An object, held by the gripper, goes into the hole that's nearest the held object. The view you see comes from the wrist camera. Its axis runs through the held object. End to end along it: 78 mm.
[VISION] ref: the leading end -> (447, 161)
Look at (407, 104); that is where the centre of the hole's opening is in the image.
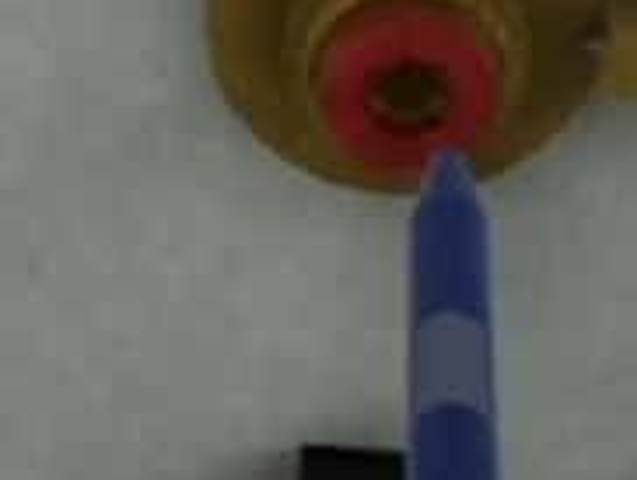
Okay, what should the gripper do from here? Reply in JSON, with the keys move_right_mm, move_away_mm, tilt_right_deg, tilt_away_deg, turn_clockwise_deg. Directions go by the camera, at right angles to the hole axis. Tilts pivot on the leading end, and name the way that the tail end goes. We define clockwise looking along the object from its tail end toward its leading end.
{"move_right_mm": -3.7, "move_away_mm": -2.0, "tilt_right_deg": 2, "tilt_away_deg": -5, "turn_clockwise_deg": 0}
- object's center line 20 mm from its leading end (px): (449, 286)
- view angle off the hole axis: 29°
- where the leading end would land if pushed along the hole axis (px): (444, 120)
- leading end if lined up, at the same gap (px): (409, 145)
